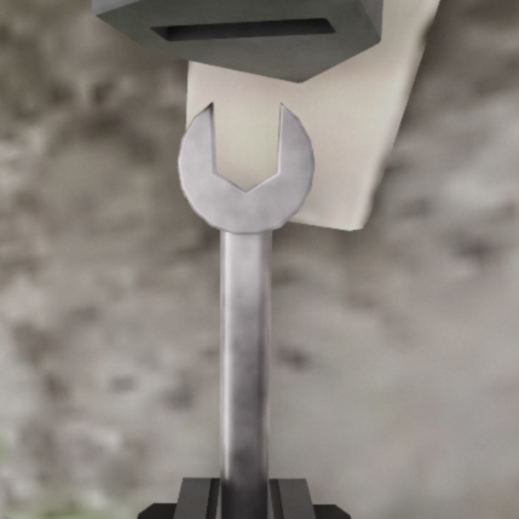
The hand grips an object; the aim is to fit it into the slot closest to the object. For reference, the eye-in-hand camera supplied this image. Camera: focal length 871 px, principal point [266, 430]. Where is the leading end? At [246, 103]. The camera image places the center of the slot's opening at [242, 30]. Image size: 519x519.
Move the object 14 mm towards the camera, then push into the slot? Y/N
No. Turn the object 16 degrees counterclockwise, as seen from its rear end. Then make that move, and guide it straight in.
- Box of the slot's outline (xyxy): [147, 17, 337, 41]
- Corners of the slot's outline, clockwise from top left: [147, 27], [326, 17], [337, 33], [168, 41]
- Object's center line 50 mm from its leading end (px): [244, 400]
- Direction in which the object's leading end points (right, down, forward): [0.01, -0.98, -0.21]
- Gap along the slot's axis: 8 mm
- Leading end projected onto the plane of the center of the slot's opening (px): [248, 53]
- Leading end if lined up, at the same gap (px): [241, 84]
